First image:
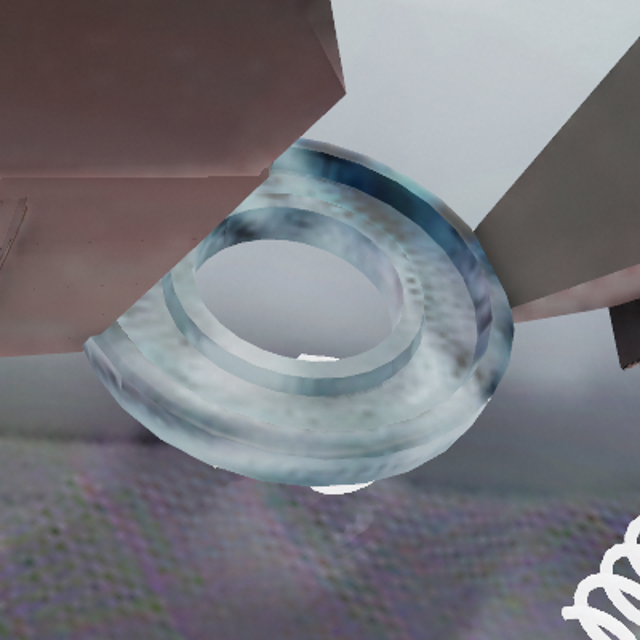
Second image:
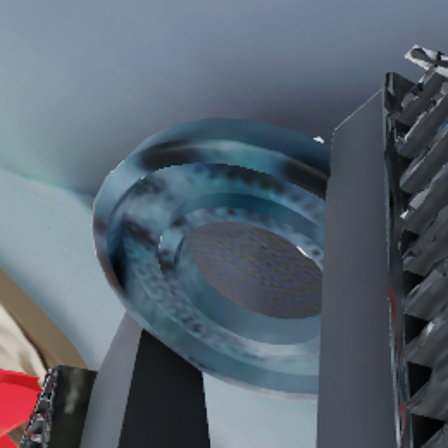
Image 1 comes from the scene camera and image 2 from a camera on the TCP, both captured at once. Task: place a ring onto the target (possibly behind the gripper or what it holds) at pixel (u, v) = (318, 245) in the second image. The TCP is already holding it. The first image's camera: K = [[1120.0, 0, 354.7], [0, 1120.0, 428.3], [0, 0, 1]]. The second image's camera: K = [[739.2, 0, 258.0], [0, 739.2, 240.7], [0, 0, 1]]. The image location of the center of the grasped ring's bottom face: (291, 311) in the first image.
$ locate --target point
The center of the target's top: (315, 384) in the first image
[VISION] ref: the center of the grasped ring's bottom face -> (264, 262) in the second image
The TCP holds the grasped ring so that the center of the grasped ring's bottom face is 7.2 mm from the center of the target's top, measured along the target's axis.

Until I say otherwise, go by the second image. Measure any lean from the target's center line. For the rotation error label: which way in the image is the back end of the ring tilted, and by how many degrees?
Right, 5°
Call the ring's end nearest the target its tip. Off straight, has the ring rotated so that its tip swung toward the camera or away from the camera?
Away from the camera
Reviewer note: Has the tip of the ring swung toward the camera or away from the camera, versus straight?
The tip has swung 10° away from the camera.
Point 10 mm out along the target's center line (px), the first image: (317, 324)
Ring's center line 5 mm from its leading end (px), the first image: (300, 279)
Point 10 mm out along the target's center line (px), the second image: (287, 297)
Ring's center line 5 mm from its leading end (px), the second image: (251, 287)
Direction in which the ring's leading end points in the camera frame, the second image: [0.34, -0.66, 0.67]
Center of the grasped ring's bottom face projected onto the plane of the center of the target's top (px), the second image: (287, 226)
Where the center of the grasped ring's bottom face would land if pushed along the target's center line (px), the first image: (291, 354)
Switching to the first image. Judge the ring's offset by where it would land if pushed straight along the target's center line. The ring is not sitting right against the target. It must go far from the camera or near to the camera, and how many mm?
Near to the camera, by 4.4 mm.
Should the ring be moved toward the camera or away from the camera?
toward the camera
